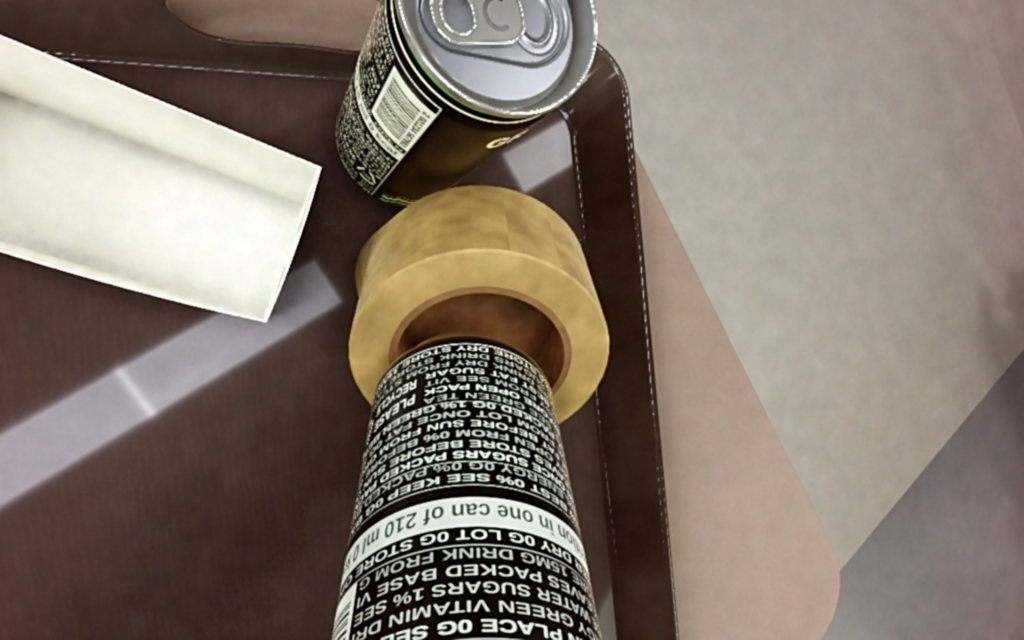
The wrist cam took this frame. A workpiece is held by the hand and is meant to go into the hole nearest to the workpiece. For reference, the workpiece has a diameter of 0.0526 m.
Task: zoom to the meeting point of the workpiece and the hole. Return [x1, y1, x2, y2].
[220, 100, 760, 640]
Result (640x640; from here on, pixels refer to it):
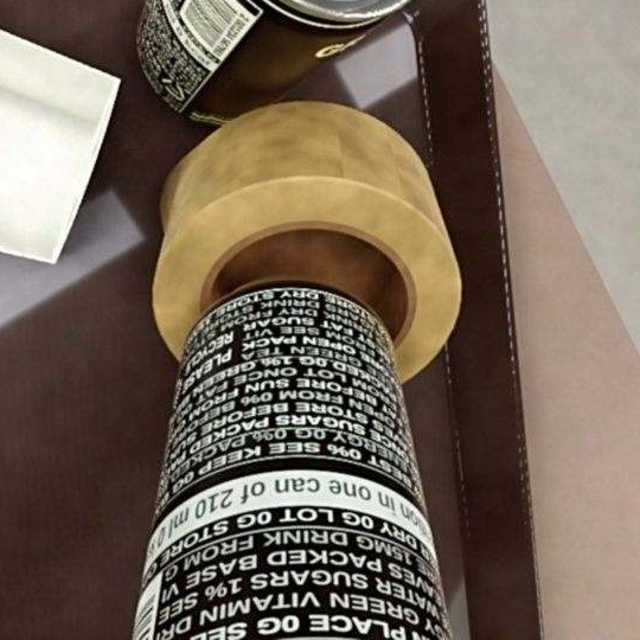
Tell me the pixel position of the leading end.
[288, 339]
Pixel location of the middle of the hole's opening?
[309, 310]
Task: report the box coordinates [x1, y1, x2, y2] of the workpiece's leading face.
[205, 271, 371, 397]
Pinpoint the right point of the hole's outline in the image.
[408, 307]
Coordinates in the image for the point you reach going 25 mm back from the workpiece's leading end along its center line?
[290, 411]
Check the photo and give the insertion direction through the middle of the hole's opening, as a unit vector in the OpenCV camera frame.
[-0.07, -0.60, 0.79]
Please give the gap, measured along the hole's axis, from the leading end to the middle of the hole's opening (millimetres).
10.2
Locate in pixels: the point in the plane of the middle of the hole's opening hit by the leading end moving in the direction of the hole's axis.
[288, 313]
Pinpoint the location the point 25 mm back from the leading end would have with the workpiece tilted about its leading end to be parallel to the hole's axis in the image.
[289, 414]
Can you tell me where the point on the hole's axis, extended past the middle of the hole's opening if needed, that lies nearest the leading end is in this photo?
[310, 336]
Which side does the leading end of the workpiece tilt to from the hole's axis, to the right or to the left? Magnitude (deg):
1° left
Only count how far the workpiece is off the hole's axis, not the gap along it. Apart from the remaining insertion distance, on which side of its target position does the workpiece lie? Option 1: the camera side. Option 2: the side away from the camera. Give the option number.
2
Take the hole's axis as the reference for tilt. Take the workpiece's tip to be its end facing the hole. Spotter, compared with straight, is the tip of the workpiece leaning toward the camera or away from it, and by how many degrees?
Away from the camera, 2°
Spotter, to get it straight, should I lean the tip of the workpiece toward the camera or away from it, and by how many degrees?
Toward the camera, 2°
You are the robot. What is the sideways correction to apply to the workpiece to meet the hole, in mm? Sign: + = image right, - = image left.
+5.7 mm
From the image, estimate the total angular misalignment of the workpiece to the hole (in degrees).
3
